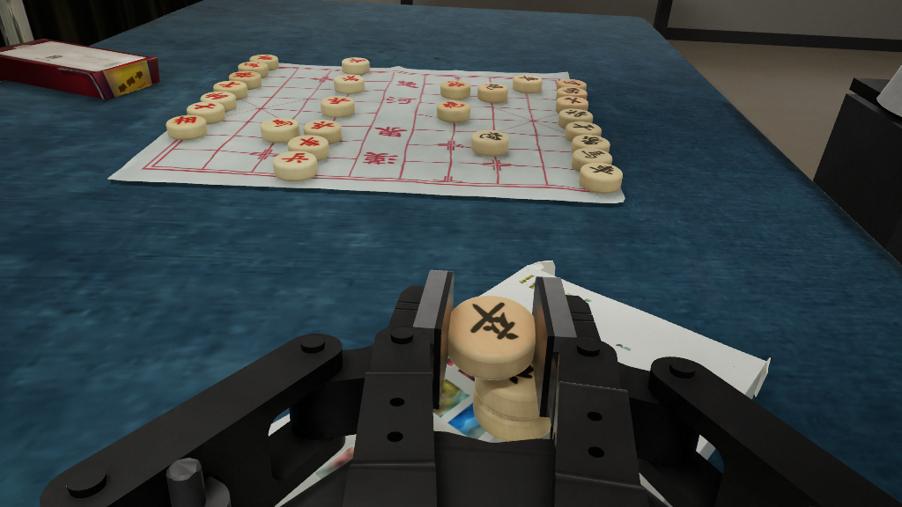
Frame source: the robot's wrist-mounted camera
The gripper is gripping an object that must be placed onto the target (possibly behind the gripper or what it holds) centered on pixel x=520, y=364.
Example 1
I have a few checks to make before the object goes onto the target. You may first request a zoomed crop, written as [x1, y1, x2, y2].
[390, 200, 660, 470]
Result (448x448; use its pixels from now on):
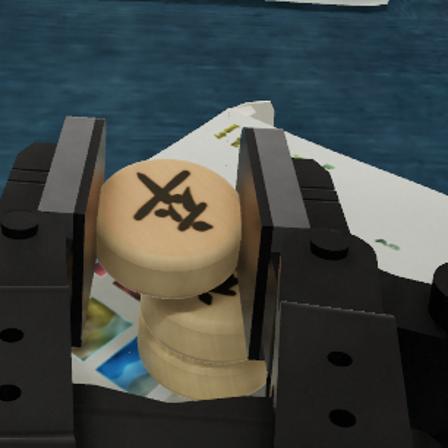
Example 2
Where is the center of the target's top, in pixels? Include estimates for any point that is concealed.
(216, 272)
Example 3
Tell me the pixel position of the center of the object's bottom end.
(166, 246)
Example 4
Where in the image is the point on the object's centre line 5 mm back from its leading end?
(168, 225)
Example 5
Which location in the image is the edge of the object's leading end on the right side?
(241, 254)
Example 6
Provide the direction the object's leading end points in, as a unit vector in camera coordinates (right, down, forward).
[-0.01, 0.79, 0.61]
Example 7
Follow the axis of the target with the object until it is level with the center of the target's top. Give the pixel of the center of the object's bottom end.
(164, 267)
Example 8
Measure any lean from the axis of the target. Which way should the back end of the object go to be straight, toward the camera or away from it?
Away from the camera, by 6°.
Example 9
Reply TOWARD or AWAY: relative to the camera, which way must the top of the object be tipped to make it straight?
AWAY
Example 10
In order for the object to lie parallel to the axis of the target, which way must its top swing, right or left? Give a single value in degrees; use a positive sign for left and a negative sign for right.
0
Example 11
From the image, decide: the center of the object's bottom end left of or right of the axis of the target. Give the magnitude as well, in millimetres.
Left, 9.0 mm
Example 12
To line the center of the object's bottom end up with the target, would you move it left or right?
Right
